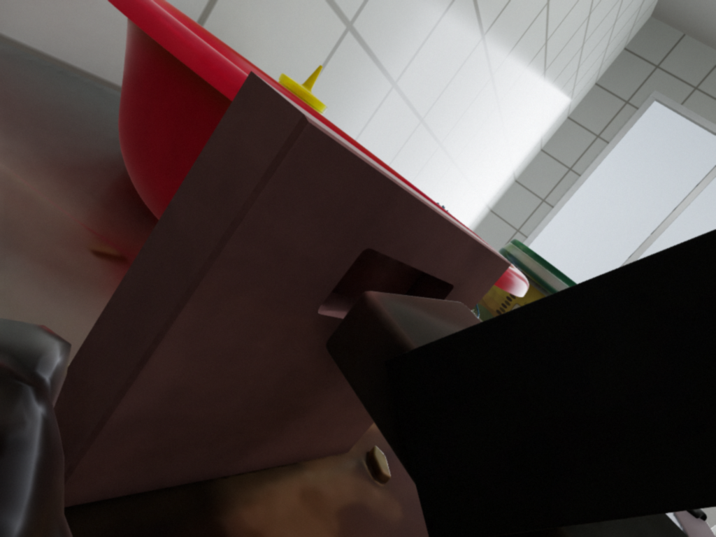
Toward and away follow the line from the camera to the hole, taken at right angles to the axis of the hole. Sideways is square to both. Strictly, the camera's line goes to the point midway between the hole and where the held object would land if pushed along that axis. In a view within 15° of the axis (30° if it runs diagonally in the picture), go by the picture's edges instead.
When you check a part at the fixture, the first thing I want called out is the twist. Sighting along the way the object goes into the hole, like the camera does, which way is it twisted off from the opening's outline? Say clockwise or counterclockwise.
counterclockwise

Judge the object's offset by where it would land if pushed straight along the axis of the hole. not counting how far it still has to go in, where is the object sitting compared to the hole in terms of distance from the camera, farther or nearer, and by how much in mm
farther, 1 mm

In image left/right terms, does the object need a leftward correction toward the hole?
No

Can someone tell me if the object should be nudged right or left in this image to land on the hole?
It should be nudged right.

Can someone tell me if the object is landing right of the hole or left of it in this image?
It's landing left of it.

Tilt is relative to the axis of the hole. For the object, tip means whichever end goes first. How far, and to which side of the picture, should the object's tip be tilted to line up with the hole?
3° to the left

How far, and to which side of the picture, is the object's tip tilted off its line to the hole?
3° to the right

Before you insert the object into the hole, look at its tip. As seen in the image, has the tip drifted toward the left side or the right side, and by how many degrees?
The right side, 3 degrees
